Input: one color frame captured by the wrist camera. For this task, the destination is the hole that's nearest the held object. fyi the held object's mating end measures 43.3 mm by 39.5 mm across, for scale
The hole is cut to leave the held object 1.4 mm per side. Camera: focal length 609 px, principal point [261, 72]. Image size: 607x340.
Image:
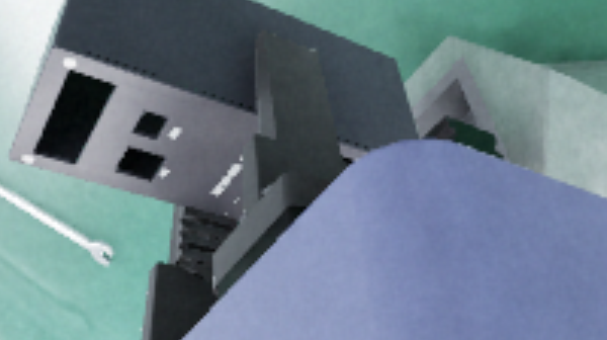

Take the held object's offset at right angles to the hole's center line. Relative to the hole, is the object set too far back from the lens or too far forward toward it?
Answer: Too far forward toward the lens, 2.4 mm.
